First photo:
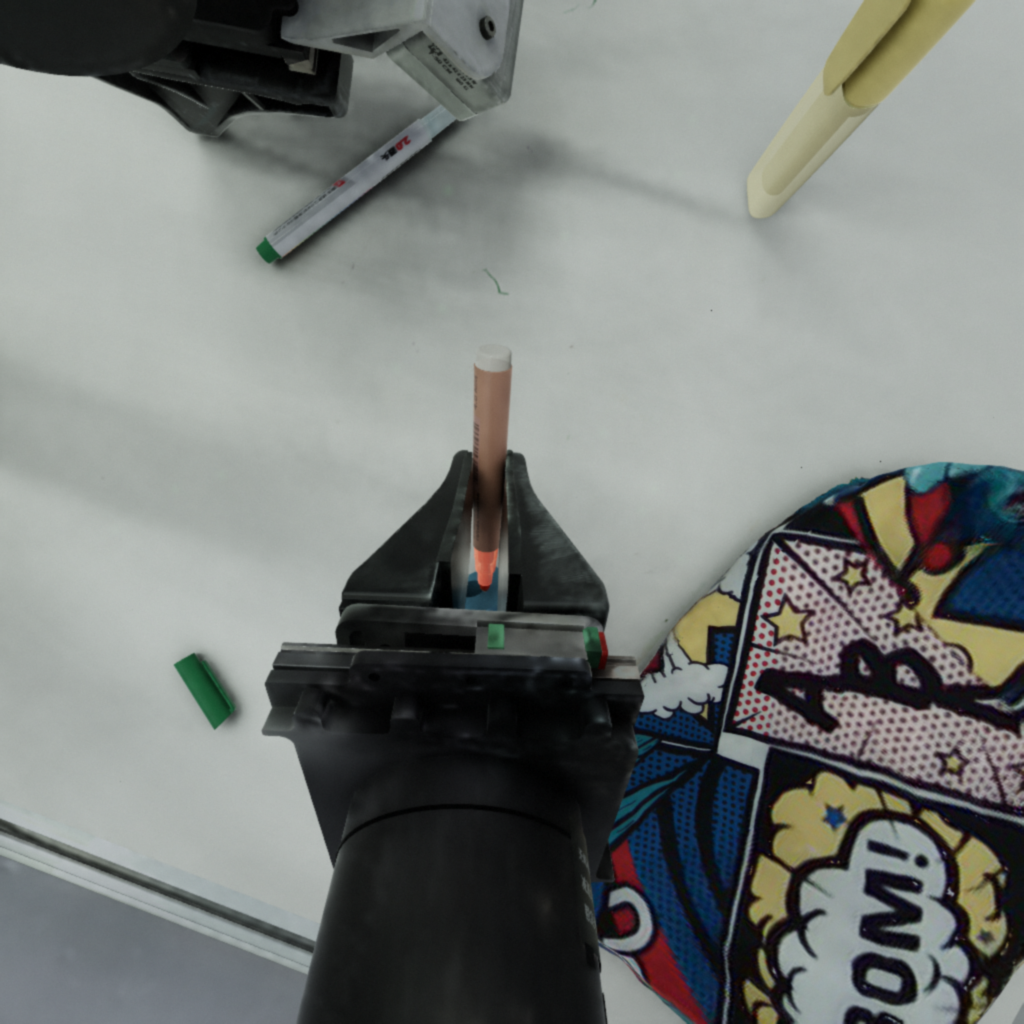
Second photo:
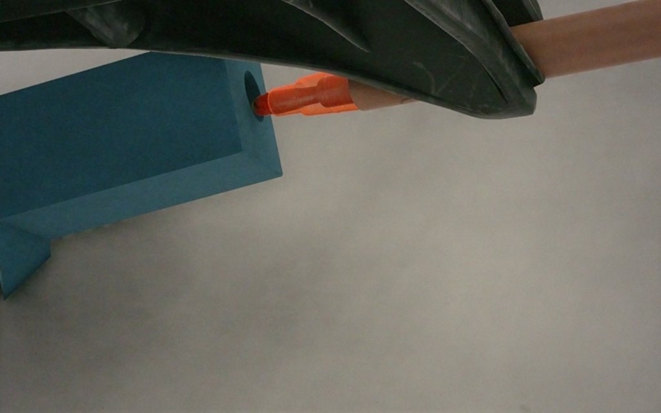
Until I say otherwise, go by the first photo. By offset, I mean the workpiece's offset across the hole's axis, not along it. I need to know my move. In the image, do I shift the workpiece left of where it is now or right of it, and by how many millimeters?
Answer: Left of it, 6 mm

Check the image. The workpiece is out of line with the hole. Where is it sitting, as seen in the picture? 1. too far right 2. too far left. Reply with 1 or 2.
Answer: 1

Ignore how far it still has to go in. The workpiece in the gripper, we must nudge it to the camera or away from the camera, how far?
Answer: Away from the camera, 5 mm.

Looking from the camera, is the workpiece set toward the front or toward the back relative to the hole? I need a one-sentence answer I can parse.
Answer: It is set toward the front.

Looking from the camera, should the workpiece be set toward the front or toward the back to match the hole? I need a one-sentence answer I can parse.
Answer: It should be set toward the back.

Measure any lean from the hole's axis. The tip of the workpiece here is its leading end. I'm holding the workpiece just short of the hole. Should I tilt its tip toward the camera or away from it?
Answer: Toward the camera.

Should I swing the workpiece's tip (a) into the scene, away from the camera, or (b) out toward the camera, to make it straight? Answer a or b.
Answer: b

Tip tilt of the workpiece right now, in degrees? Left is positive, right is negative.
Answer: +11°

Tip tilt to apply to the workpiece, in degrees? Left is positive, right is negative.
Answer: -11°
